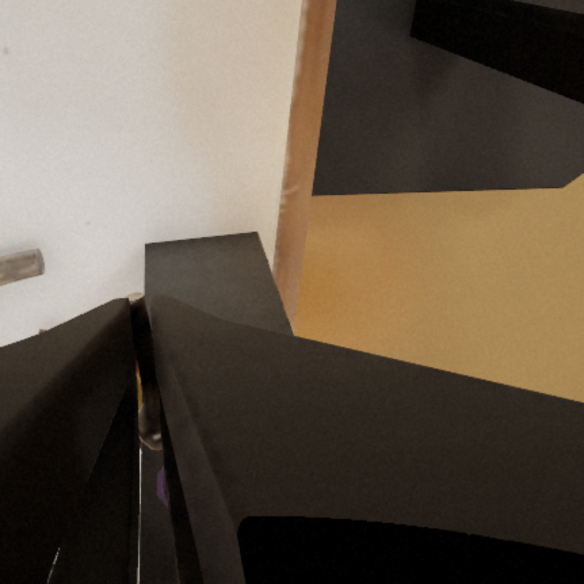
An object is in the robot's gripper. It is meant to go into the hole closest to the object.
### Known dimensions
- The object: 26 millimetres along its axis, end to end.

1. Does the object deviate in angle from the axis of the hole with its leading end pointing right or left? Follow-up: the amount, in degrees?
1° right
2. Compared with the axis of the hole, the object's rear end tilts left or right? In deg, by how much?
1° left
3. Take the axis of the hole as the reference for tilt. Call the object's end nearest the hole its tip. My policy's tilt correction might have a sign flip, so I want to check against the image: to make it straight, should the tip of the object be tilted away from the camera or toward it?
The tip should be tilted away from the camera.
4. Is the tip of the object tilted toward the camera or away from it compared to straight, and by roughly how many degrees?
Toward the camera, 15°
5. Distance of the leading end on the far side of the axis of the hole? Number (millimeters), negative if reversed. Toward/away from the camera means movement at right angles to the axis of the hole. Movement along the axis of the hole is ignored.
0
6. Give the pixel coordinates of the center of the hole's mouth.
[190, 482]
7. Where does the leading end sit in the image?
[158, 442]
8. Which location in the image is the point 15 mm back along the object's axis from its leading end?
[143, 362]
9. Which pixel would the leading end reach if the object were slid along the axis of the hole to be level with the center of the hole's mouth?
[166, 488]
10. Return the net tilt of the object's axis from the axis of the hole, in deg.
15
